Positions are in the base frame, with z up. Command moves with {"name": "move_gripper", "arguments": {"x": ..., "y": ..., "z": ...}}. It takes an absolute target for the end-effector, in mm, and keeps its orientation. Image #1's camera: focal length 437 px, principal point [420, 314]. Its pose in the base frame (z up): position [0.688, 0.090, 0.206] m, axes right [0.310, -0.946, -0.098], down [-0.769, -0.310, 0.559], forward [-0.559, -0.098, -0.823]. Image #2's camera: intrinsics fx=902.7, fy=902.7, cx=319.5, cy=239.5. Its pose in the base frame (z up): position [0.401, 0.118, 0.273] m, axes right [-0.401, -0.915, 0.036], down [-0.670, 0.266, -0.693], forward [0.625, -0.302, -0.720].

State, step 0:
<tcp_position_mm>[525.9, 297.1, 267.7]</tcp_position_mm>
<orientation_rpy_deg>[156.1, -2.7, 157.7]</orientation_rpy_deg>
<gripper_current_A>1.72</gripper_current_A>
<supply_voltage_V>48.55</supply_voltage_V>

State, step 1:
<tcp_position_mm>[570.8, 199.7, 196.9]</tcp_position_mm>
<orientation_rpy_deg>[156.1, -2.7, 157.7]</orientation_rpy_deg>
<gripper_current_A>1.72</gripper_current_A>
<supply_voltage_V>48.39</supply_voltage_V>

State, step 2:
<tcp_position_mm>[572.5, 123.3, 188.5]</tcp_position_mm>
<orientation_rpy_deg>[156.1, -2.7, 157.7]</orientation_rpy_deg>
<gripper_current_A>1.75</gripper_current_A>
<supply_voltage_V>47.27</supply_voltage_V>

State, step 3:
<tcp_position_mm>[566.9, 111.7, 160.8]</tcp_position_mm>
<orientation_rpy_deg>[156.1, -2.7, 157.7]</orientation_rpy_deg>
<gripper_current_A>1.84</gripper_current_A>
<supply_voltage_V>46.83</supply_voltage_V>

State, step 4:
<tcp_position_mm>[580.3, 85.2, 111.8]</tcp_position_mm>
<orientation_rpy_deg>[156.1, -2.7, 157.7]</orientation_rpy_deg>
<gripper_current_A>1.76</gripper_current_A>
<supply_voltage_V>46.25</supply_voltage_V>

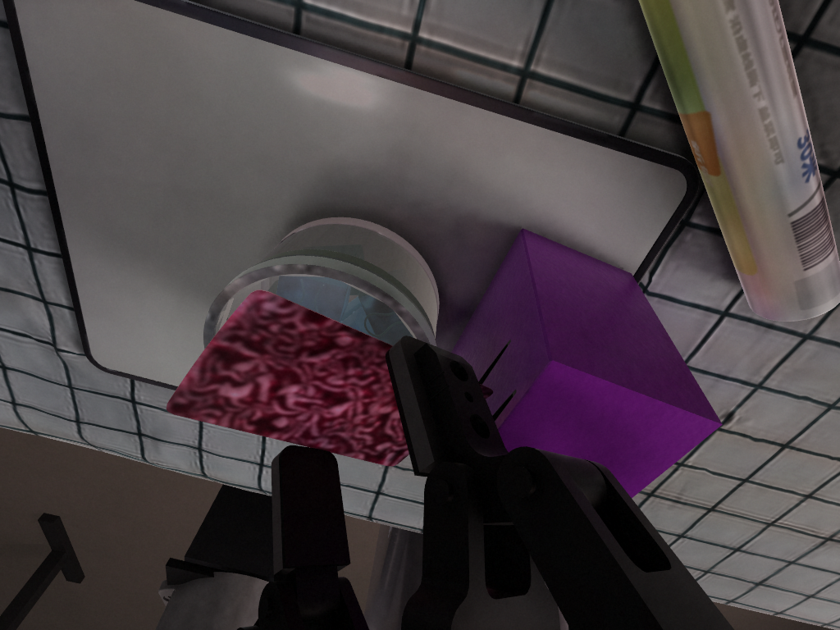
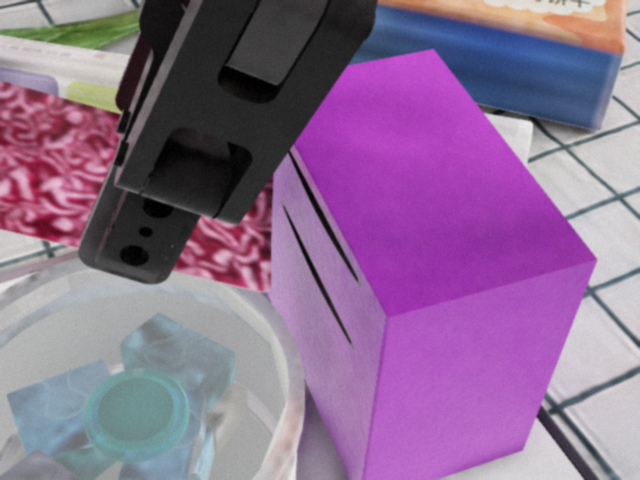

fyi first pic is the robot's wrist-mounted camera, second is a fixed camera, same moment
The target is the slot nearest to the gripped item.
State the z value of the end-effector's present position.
111.8 mm
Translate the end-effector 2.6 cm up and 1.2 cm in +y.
{"name": "move_gripper", "arguments": {"x": 580.3, "y": 97.2, "z": 137.8}}
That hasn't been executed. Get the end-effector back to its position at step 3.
{"name": "move_gripper", "arguments": {"x": 566.9, "y": 111.7, "z": 160.8}}
